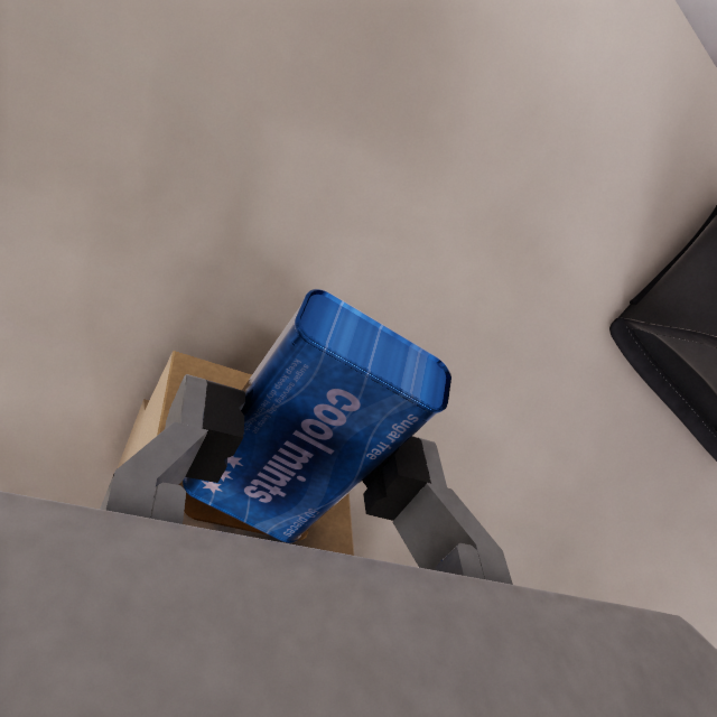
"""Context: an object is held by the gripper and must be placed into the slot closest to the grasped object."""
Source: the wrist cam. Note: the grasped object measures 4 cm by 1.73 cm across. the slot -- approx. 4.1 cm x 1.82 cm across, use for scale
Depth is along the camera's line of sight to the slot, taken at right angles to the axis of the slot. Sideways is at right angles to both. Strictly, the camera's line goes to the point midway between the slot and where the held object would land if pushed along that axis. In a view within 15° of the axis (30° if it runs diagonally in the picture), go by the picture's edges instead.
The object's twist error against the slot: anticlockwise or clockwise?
The twist error is clockwise.

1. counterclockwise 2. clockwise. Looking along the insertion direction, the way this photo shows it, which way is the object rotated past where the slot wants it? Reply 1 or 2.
2

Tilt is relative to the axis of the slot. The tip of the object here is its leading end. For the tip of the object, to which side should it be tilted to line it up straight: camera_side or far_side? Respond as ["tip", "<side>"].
["tip", "camera_side"]

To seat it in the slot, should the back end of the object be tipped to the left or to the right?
left

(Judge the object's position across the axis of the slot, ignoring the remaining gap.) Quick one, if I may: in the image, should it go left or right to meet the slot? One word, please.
right

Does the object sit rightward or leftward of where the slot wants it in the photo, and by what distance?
Leftward, 1.7 mm

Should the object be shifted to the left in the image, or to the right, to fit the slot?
It should be shifted to the right.

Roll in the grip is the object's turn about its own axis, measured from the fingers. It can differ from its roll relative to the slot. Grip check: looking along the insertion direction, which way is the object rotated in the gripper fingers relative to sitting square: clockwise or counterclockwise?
Clockwise

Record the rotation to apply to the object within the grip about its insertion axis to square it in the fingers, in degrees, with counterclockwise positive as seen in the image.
+15°
